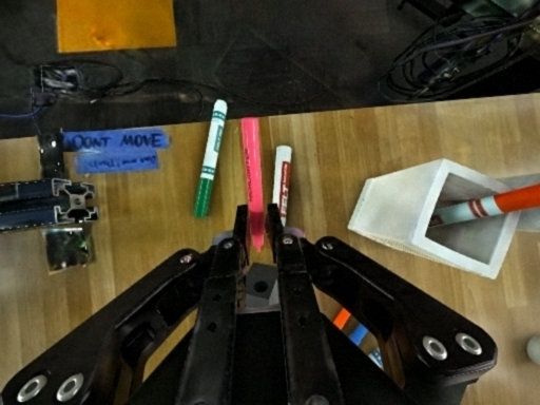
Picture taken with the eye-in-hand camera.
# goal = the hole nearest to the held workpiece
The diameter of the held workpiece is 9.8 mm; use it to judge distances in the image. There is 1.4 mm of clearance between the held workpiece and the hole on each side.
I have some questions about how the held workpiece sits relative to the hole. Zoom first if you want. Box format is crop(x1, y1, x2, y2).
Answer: crop(200, 210, 310, 320)
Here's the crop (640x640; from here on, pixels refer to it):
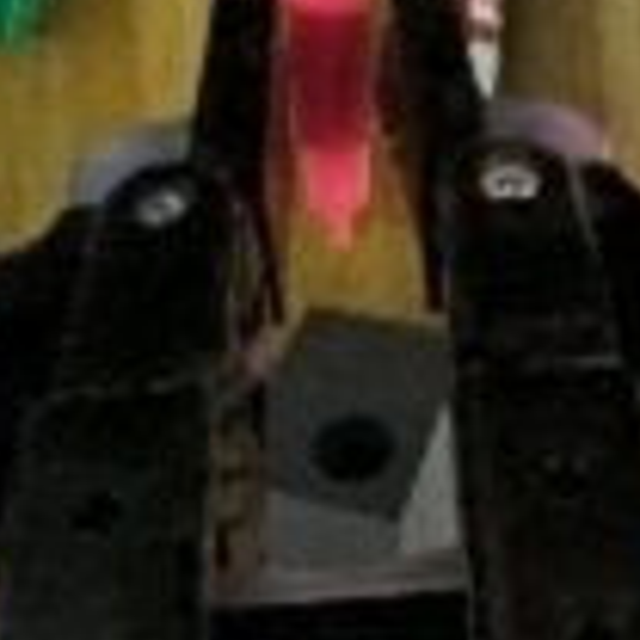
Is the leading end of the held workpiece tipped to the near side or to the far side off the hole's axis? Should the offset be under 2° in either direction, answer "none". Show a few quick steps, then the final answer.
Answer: If it were straight, the held workpiece would be seen about 54° from end-on
It's seen about 45° from end-on
Its rear end leans 54 - 45 = 9° to the near side, so its leading end points to the far side
=> far side
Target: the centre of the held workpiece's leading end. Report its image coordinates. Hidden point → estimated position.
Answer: [342, 245]
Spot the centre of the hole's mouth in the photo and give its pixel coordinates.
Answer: [353, 447]
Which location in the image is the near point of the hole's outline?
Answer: [355, 481]
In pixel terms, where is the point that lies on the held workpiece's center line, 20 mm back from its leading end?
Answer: [334, 131]
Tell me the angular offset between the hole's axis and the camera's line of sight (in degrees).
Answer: 44
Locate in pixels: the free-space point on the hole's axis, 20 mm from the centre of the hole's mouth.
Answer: [346, 340]
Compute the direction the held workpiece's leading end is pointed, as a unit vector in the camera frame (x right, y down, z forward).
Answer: [0.02, 0.87, 0.49]
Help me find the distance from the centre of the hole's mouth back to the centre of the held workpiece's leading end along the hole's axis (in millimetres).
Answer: 36.3
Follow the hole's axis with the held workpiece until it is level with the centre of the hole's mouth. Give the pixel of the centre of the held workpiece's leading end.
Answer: [355, 447]
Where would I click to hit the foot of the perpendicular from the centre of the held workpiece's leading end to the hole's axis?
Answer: [340, 245]
